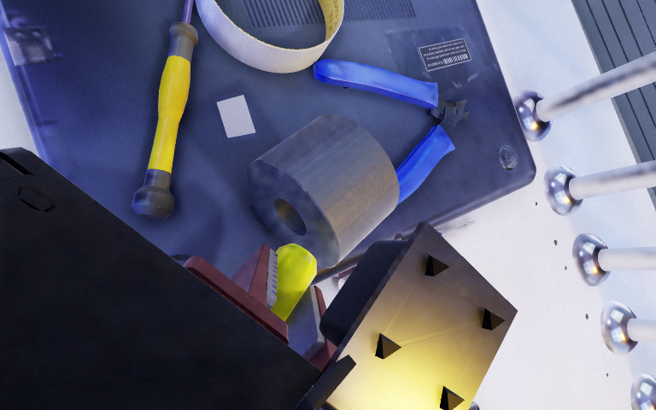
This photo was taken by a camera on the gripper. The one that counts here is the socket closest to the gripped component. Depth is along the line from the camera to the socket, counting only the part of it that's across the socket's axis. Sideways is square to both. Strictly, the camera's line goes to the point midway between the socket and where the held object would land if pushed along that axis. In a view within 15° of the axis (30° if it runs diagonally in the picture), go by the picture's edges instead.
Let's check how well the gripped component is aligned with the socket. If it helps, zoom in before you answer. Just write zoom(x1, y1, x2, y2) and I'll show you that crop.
zoom(250, 150, 440, 340)
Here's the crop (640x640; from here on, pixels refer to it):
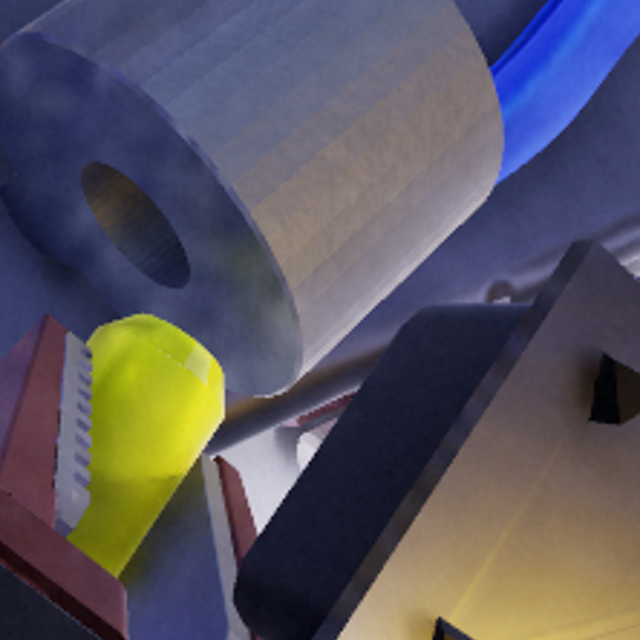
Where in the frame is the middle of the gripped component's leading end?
[178, 346]
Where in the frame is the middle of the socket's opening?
[134, 226]
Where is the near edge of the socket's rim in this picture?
[155, 204]
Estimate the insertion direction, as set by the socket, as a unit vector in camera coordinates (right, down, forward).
[0.68, -0.57, 0.45]
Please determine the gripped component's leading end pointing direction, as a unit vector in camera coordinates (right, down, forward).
[0.52, -0.74, 0.41]
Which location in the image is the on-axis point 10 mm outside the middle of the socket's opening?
[78, 271]
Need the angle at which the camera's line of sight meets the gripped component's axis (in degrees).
73
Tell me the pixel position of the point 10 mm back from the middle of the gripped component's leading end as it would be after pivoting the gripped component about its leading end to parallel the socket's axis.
[119, 398]
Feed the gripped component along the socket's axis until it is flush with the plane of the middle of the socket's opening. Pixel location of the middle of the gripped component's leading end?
[232, 298]
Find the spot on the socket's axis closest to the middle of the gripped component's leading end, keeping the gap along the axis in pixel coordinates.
[80, 270]
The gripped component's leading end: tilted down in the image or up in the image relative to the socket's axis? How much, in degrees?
13° up
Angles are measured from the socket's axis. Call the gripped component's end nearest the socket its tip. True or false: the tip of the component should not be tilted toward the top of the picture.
True
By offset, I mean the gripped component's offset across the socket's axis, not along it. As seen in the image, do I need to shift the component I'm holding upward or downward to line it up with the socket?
upward
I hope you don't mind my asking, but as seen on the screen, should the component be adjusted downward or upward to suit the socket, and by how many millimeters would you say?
Upward, 15 mm
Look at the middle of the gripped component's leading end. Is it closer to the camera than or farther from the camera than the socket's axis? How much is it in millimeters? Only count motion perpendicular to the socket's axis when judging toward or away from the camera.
10 mm closer
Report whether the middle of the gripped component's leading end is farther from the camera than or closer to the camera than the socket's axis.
Closer
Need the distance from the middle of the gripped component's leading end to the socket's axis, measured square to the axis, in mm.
18
